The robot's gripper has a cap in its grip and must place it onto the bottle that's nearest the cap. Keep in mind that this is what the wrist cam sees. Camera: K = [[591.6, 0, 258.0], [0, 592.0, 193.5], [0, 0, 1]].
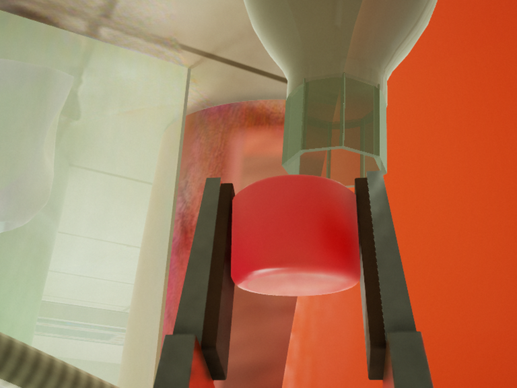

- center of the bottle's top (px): (334, 169)
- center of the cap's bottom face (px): (294, 196)
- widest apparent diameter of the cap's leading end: 120 px
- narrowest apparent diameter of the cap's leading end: 44 px
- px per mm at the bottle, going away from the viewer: 1.7
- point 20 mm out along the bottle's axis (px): (332, 246)
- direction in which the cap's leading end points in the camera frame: [0.01, -0.93, 0.37]
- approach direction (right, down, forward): [0.07, -0.93, 0.37]
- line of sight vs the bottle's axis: 65°
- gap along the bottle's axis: 5.7 mm
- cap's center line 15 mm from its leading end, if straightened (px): (291, 253)
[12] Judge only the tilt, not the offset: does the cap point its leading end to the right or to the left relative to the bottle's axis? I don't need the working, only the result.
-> left
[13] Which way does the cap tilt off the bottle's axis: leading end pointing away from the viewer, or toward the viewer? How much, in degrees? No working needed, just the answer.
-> 0°
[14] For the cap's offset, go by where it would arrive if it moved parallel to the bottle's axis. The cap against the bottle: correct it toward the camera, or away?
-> toward the camera
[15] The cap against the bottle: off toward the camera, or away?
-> away
